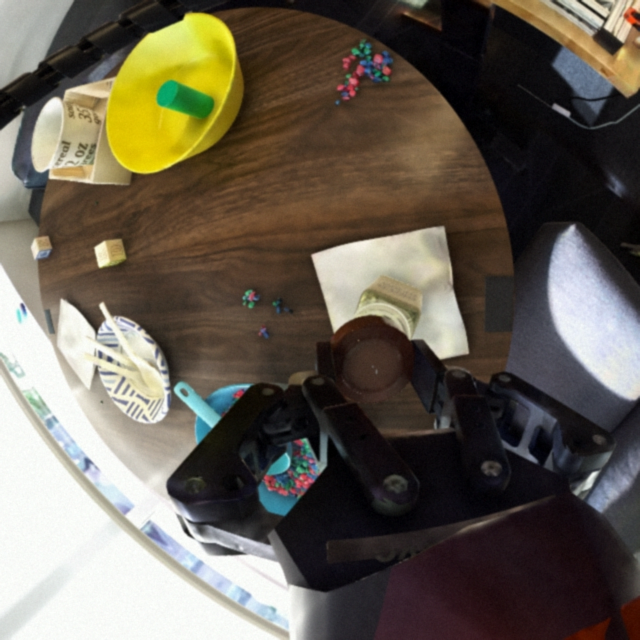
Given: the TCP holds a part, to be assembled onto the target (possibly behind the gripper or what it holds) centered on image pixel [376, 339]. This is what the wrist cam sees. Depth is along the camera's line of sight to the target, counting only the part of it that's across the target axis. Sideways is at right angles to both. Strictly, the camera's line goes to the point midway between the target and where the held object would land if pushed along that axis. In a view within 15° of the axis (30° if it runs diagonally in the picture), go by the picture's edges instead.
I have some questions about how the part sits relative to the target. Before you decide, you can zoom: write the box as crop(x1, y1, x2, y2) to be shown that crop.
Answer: crop(280, 270, 430, 420)
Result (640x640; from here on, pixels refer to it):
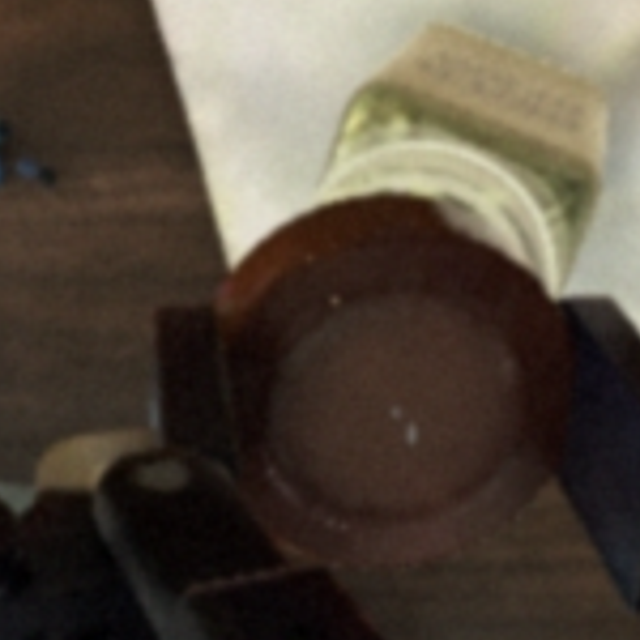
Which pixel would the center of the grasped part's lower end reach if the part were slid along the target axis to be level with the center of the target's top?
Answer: [412, 299]
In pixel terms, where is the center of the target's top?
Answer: [411, 298]
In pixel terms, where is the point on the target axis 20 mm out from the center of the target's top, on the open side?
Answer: [386, 348]
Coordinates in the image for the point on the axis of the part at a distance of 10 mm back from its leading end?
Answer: [392, 403]
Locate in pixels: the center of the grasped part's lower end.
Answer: [379, 366]
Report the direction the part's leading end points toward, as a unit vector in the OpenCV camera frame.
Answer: [-0.02, -0.33, 0.94]
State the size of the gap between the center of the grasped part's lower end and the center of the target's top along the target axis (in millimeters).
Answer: 25.9
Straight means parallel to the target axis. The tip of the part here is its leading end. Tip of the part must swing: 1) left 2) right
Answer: 2
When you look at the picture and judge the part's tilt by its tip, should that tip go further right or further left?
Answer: The tip should go further right.
